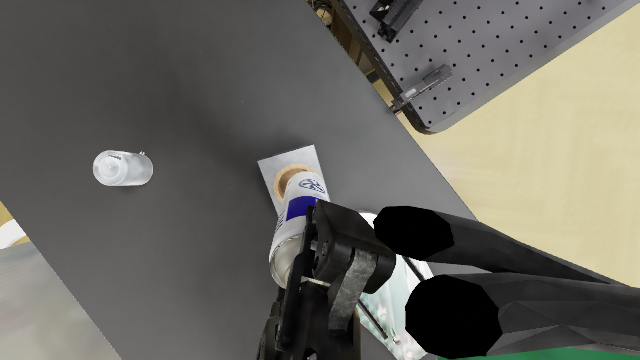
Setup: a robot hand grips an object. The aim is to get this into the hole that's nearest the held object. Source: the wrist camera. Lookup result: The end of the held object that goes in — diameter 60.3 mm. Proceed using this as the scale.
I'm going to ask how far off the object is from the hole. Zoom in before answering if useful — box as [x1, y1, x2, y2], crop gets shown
[270, 120, 370, 220]
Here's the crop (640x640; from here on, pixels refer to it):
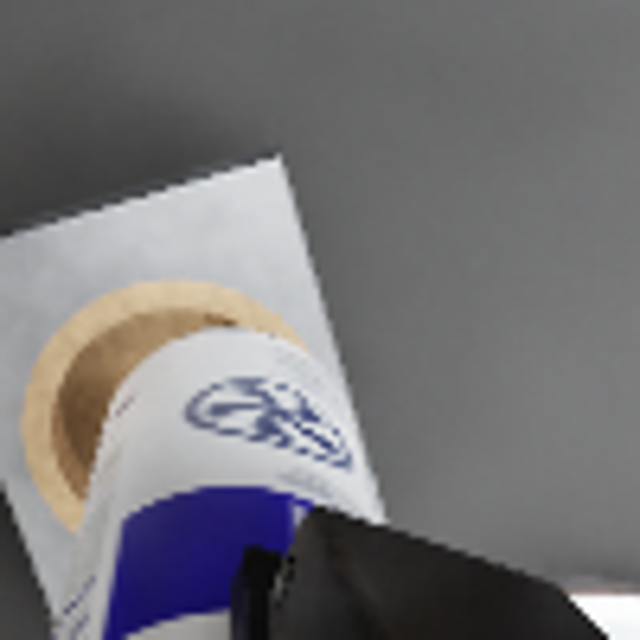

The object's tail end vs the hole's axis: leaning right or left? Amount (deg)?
Right, 1°

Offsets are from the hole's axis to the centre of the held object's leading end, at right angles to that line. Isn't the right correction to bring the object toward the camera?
No

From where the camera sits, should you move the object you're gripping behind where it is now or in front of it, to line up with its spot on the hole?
Behind

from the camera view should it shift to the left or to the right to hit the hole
to the left

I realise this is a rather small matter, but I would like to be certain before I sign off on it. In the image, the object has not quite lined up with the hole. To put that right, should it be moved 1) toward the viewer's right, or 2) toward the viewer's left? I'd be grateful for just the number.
2

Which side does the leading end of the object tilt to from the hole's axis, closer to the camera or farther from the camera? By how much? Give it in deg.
Closer, 1°
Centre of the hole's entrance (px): x=178, y=430
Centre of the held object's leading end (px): x=230, y=442
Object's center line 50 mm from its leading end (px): x=231, y=529
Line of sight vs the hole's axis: 19°
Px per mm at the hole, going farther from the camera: 3.7

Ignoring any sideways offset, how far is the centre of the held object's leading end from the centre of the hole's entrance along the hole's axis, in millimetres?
Unclear from this far: probably 11 to 46 mm. A closer look would help.
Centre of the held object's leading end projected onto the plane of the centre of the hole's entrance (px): x=230, y=416
